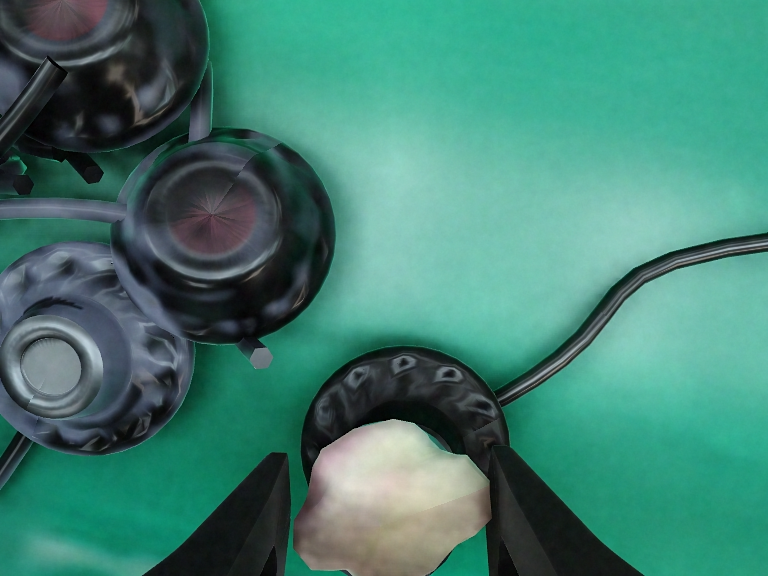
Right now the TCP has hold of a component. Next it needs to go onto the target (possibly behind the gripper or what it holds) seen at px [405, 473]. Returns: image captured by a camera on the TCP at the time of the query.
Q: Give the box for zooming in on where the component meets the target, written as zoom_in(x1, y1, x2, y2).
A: zoom_in(240, 346, 470, 576)
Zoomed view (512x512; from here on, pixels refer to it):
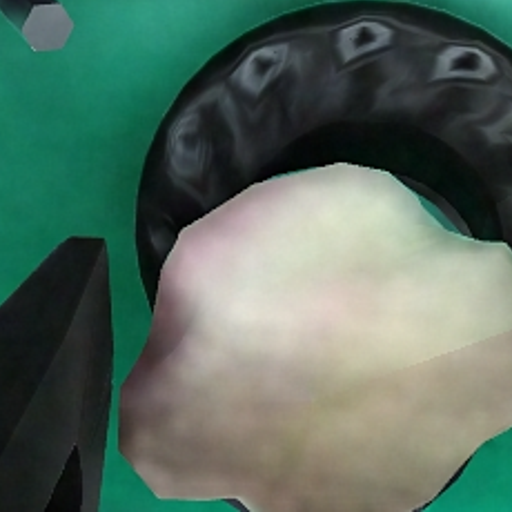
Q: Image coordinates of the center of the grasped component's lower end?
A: (330, 329)
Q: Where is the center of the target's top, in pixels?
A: (369, 283)
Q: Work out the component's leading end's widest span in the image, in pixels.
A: 327
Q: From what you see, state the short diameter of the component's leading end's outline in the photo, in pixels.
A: 322
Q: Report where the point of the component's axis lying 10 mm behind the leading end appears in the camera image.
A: (327, 374)
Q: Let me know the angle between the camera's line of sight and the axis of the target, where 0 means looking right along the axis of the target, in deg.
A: 22
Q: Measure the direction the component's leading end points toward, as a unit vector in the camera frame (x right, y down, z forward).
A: [0.02, -0.01, 1.00]
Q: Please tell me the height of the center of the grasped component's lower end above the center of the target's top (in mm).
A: 4.4
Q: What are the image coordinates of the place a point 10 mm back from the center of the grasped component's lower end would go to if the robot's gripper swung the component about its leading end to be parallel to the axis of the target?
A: (328, 388)
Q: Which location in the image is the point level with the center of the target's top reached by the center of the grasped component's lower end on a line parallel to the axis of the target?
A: (330, 306)
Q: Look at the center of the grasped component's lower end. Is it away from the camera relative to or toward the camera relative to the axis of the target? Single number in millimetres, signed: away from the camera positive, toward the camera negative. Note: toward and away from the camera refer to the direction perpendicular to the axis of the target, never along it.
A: 2.0
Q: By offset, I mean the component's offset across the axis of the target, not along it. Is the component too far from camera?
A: Yes
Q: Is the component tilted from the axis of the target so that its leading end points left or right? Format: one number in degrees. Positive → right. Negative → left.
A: 0
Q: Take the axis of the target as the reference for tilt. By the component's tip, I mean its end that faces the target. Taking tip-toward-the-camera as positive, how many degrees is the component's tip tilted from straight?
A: -6 degrees
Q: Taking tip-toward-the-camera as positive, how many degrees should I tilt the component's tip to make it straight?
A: 6 degrees
